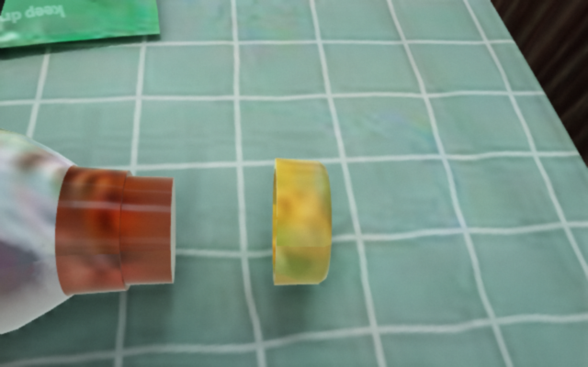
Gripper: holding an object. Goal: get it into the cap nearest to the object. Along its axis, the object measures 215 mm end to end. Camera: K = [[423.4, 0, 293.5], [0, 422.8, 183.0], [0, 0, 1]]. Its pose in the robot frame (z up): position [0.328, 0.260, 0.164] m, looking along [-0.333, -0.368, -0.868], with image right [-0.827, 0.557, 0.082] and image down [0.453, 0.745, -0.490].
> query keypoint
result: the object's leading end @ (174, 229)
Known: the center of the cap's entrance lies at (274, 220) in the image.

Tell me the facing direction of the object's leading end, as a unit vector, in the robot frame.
[-0.88, 0.45, -0.14]
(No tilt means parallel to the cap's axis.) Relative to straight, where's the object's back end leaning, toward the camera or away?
It's leaning toward the camera.
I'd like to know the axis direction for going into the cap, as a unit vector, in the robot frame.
[-0.85, 0.53, 0.00]
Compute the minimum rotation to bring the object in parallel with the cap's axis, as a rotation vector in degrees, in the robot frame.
[4, 7, -5]
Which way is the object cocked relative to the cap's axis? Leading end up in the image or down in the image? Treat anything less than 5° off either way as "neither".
neither
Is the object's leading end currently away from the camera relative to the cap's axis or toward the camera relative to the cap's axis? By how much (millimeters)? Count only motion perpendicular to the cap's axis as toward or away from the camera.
Unclear from this view: somewhere between 11 mm toward and 18 mm away. A closer look or another angle would help.
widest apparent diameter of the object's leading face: 106 px
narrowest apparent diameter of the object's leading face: 3 px
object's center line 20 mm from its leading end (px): (109, 230)
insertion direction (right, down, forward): [1.00, 0.01, 0.09]
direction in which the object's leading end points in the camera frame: [0.97, 0.01, 0.25]
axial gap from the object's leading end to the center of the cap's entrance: 33 mm
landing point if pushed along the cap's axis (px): (274, 229)
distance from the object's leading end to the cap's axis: 3 mm
